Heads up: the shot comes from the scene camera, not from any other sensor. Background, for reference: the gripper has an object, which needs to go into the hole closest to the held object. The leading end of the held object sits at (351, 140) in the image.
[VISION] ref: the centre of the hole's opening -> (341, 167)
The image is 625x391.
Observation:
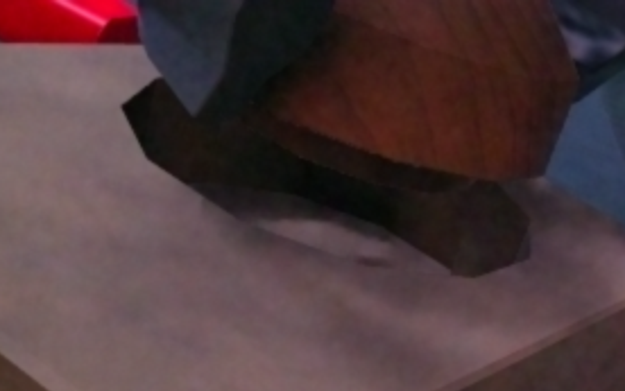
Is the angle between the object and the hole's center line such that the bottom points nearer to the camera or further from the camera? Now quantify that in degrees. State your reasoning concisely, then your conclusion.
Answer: Bottom at (351, 140)
10 mm back along its center line: (377, 54)
If it were straight, that would be at (377, 55)
The difference has a component of 1.6 px further from the camera
At about 2.31 px/mm, that's 1.6 / 2.31 = 0.7 mm
Its top leans asin(0.7 / 10) = 4° that way, so its bottom points nearer to the camera
=> nearer, 4°
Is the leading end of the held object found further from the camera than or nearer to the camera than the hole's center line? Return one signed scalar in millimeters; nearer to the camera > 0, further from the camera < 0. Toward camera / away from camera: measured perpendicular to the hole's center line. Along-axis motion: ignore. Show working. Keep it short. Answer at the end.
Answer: Bottom at (351, 140), hole at (341, 167)
Gap along the axis ≈ 3.8 mm
Pushed straight in, it lands at (342, 170)
Its miss has a component of 2.7 px nearer to the camera
Scale that way ≈ 2.98 px/mm
Offset = 2.7 / 2.98 = 0.9 mm
=> 0.9
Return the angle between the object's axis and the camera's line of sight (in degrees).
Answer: 76°
